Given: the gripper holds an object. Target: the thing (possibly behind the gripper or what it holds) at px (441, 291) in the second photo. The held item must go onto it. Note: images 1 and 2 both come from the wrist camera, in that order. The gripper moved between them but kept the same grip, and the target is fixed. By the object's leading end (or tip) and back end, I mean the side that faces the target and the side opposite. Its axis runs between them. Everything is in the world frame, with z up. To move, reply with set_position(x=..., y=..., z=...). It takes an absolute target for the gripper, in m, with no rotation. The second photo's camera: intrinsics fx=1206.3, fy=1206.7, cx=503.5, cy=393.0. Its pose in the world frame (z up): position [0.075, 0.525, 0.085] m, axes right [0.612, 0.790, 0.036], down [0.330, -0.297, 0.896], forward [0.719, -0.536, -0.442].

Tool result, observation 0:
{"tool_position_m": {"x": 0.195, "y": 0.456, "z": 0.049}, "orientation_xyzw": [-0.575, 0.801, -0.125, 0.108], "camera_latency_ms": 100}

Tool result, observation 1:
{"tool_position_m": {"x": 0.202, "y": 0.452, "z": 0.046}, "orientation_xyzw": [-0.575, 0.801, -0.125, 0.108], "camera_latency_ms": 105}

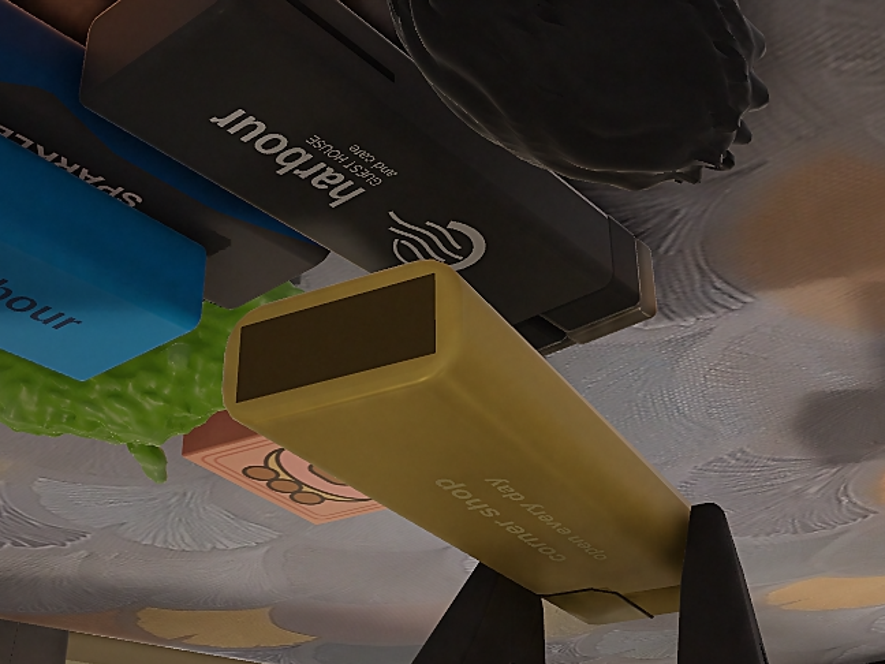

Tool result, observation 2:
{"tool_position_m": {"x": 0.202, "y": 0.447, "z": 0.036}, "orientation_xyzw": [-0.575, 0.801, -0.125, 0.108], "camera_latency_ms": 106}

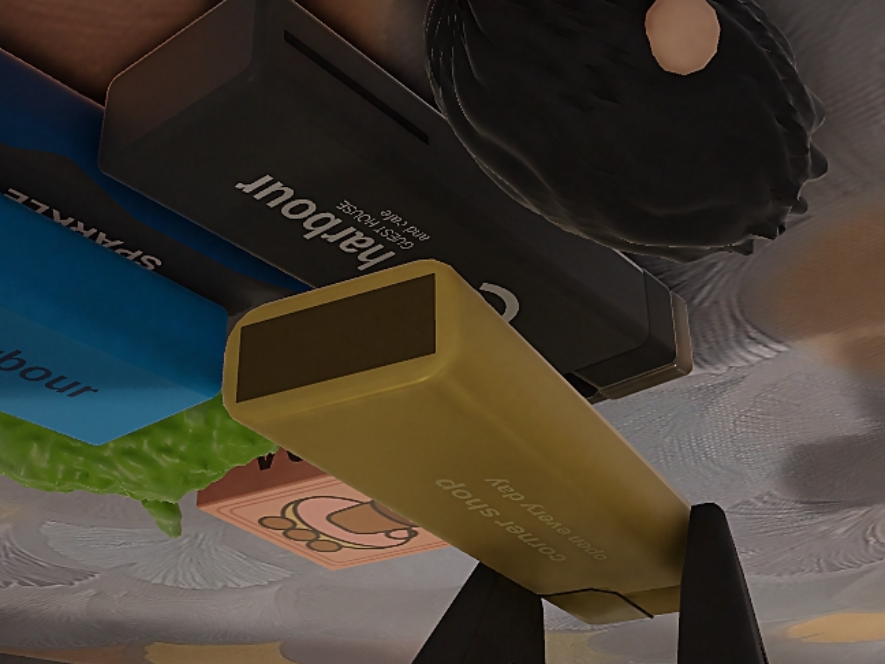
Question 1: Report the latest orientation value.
[-0.575, 0.801, -0.125, 0.108]
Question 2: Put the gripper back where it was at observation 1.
set_position(x=0.202, y=0.452, z=0.046)
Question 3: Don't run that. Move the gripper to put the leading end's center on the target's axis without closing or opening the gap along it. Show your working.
Now at {"x": 0.202, "y": 0.447, "z": 0.036}
Move by {"x": -0.008, "y": -0.006, "z": 0.000}
x: 0.202 - 0.008 = 0.194
y: 0.447 - 0.006 = 0.441
z: 0.036 + 0.000 = 0.036
So: set_position(x=0.194, y=0.441, z=0.036)
